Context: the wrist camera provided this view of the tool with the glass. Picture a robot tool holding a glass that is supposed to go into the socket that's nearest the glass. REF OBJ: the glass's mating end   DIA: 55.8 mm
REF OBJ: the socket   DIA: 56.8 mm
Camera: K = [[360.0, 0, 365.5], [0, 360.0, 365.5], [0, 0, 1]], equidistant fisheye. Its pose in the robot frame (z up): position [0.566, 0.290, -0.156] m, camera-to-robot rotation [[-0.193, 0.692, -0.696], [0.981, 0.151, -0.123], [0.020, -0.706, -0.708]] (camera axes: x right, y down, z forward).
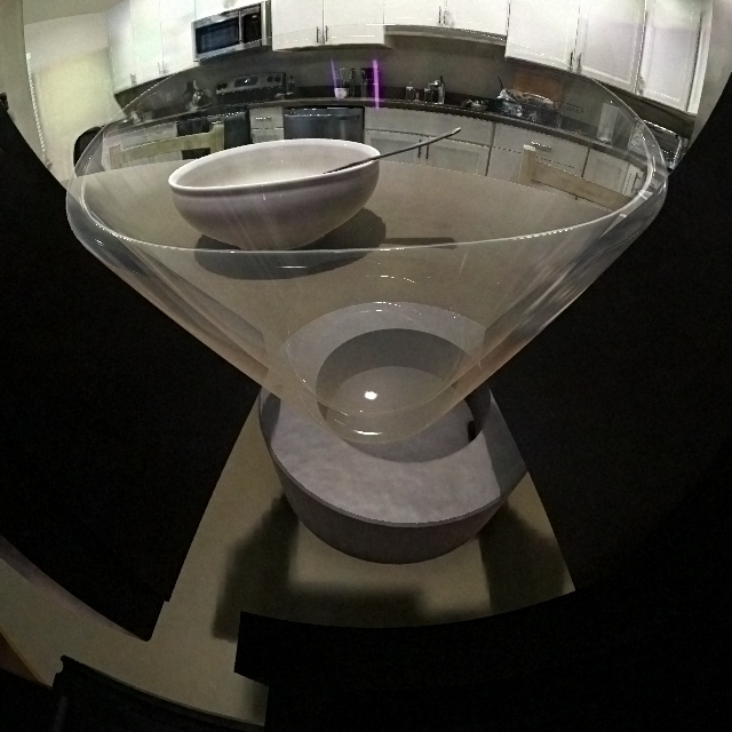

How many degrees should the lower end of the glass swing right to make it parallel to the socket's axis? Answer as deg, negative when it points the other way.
-1

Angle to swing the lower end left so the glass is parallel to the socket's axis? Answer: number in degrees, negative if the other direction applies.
1

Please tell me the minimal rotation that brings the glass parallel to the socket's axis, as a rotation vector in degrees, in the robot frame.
[0, -18, 0]

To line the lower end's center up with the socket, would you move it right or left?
Right

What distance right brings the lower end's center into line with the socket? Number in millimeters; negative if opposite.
9.7

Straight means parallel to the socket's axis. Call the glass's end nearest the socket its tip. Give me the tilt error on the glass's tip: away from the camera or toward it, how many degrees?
Away from the camera, 18°

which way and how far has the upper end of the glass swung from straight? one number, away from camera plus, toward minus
-18°

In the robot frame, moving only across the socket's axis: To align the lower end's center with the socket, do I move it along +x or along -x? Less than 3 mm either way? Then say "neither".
neither

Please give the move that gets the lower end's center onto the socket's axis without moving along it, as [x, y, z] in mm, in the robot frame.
[-1.9, 9.5, 0.0]

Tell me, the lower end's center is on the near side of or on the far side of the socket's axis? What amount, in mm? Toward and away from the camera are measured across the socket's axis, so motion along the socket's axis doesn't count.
1.2 mm to the near side

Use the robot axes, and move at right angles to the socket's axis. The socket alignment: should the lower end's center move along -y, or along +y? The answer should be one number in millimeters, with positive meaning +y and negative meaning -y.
9.5

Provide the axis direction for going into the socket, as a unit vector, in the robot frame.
[0.00, 0.00, -1.00]
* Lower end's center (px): (375, 364)
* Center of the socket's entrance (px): (404, 384)
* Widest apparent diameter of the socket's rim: 176 px
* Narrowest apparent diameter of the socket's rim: 133 px
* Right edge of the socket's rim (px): (490, 393)
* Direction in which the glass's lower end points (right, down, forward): [0.04, 0.45, 0.89]
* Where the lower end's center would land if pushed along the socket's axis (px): (374, 384)
